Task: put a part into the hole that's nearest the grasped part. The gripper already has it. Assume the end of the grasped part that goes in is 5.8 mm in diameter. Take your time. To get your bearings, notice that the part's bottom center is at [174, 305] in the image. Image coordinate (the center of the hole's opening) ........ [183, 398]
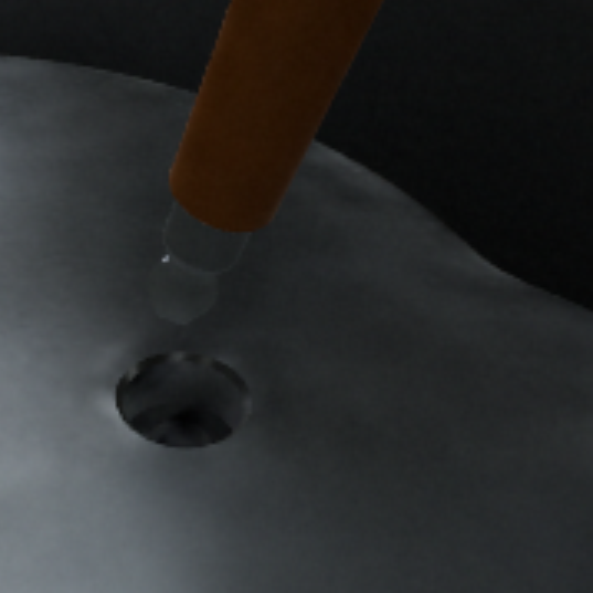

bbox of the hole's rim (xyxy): [121, 356, 244, 443]
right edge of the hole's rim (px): [245, 402]
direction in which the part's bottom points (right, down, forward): [-0.26, 0.54, 0.81]
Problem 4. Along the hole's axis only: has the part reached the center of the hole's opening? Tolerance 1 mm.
no
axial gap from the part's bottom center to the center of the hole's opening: 15.7 mm
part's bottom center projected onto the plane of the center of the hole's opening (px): [165, 439]
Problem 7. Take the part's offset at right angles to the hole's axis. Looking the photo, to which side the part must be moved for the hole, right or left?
Right
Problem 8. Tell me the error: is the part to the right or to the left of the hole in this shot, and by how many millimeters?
To the left, 1.4 millimeters
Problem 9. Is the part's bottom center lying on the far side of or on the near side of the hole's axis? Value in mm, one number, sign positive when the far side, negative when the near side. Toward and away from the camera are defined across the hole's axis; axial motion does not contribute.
-5.6
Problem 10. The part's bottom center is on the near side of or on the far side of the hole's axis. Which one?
near side
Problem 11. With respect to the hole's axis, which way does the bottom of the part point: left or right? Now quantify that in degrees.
left, 13.9 degrees
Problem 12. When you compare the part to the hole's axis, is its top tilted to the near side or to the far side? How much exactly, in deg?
near side, 7.2 degrees
